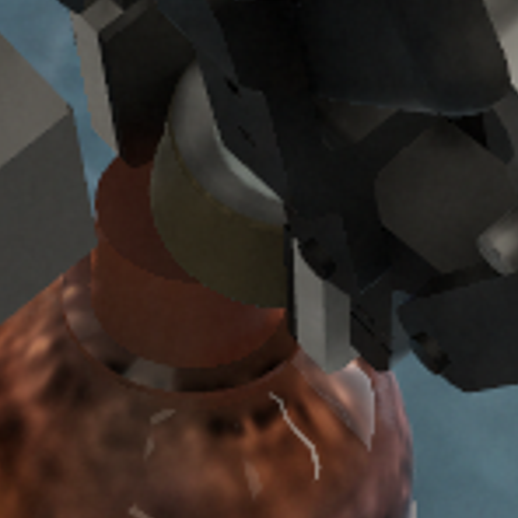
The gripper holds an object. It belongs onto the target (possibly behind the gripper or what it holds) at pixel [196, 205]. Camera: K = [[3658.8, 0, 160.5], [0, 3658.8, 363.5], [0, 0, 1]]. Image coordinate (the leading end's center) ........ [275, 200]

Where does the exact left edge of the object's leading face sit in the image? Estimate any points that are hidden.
[149, 183]
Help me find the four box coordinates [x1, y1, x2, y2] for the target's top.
[94, 130, 296, 283]
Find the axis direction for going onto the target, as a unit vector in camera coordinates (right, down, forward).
[-0.05, 0.62, 0.78]
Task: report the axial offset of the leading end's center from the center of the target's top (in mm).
4.2 mm
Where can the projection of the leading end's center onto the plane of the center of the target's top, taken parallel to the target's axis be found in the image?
[272, 222]
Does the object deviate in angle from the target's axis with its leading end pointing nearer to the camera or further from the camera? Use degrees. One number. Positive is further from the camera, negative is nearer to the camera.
9.6
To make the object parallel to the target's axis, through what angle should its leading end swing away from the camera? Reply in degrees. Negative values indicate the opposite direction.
-9.6
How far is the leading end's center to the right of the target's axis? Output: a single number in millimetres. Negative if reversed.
9.6
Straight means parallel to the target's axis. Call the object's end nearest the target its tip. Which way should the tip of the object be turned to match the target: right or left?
Right
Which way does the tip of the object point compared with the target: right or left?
Left
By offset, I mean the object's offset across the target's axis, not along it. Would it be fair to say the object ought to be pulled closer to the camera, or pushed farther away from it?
pushed
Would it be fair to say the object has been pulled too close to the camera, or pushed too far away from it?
pulled
